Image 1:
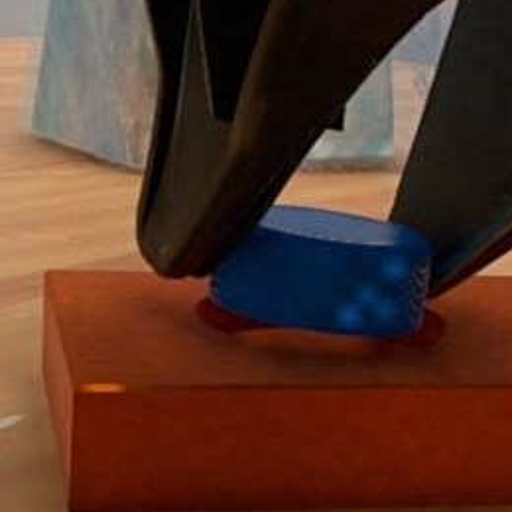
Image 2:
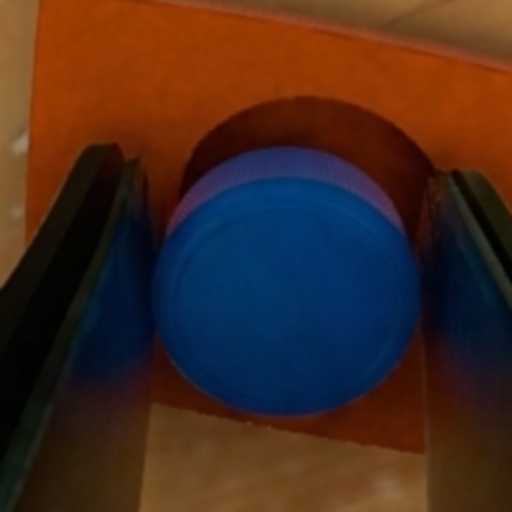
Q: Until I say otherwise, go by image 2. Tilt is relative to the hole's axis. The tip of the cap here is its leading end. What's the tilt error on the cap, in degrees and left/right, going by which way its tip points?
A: 5.0° left

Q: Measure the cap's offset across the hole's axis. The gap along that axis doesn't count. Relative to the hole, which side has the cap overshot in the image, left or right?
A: Left

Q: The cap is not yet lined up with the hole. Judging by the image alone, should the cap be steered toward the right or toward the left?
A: Toward the right

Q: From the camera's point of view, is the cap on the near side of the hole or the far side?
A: The far side.

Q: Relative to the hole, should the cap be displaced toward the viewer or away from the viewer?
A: Toward the viewer
